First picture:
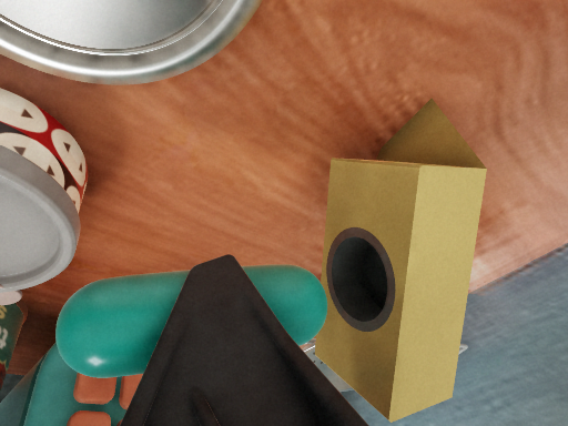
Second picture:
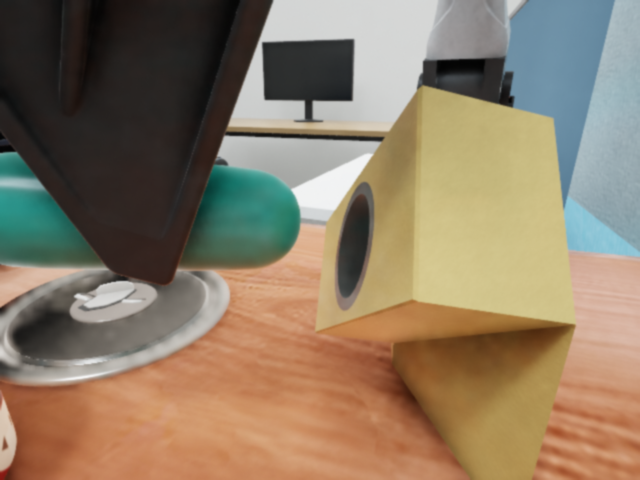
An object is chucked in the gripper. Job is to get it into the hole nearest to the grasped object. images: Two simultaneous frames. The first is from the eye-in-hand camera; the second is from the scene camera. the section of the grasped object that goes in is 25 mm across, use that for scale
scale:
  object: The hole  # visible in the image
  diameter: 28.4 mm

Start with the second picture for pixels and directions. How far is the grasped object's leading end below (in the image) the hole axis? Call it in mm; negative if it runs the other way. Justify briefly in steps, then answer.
Leading end at (299, 221), hole at (351, 245)
Gap along the axis ≈ 15.5 mm
Pushed straight in, it lands at (357, 231)
Its miss has a component of 15.0 px up in the image
Scale that way ≈ 3.76 px/mm
Offset = 15.0 / 3.76 = 4.0 mm
Final answer: -4.0

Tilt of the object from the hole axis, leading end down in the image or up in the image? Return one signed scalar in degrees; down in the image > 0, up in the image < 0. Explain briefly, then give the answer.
Leading end at (299, 221)
50 mm back along its center line: (79, 212)
If it were straight, that would be at (88, 184)
The difference has a component of 28.8 px down in the image
At about 4.39 px/mm, that's 28.8 / 4.39 = 6.6 mm
Its rear end leans asin(6.6 / 50) = 8° that way, so its leading end points up in the image
Final answer: -8

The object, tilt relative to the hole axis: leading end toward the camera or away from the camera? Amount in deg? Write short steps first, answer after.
If it were straight, the object would be seen about 84° from end-on
It's seen about 79° from end-on
Its rear end leans 84 - 79 = 5° toward the camera, so its leading end points away from the camera
Final answer: Away, 5°

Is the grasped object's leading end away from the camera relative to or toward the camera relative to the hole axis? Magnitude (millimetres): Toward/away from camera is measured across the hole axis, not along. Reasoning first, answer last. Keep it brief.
The second picture: leading end at (299, 221), hole at (351, 245)
The first picture: leading end at (322, 300), hole at (356, 278)
Let g be the gap along the axis, d the offset away from the second picture's camera, and s the offset downward in the second picture
s ≈ -4.0 mm
In the second picture it looks 14.1 mm out along the axis: 0.97 g + 0.25 d + 0.01 s = 14.1
In the first picture it looks 5.2 mm across the axis (down is positive): -0.72 d - 0.69 s = 5.2
Solving: g = 15.5 mm, d = -3.4 mm
Final answer: Toward, 3.4 mm
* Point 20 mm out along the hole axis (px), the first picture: (307, 285)
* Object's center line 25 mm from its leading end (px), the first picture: (245, 310)
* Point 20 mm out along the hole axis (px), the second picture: (278, 233)
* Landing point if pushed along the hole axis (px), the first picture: (360, 294)

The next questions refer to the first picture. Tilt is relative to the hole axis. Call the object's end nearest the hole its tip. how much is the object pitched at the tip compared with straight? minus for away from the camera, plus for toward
+8°
